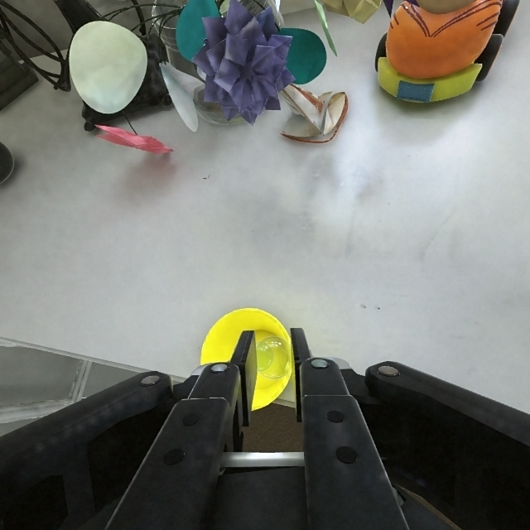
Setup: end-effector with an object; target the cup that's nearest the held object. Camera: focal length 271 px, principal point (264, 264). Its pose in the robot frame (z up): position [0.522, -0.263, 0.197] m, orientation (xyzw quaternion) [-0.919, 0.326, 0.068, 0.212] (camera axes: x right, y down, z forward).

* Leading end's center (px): (273, 356)
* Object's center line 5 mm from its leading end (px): (273, 358)
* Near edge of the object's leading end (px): (294, 358)
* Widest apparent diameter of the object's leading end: 43 px
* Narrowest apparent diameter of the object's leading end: 41 px
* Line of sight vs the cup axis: 19.6 degrees
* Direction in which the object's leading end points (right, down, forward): [0.06, 0.16, 0.99]
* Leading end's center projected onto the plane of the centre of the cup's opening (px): (286, 358)

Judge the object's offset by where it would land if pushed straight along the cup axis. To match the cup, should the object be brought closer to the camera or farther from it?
Farther

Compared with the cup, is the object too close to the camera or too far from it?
Too close

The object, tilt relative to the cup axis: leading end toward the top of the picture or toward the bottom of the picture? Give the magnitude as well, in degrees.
Up, 10.1 degrees

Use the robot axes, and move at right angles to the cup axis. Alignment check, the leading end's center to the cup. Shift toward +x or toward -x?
-x

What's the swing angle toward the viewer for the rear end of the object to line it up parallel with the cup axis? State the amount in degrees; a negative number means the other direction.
-13.4

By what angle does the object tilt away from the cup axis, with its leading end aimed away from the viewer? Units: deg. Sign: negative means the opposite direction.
13.4

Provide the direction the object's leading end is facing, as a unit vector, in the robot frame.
[-0.04, 0.28, -0.96]

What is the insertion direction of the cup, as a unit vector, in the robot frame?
[0.00, 0.00, -1.00]
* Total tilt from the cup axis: 16.7 degrees
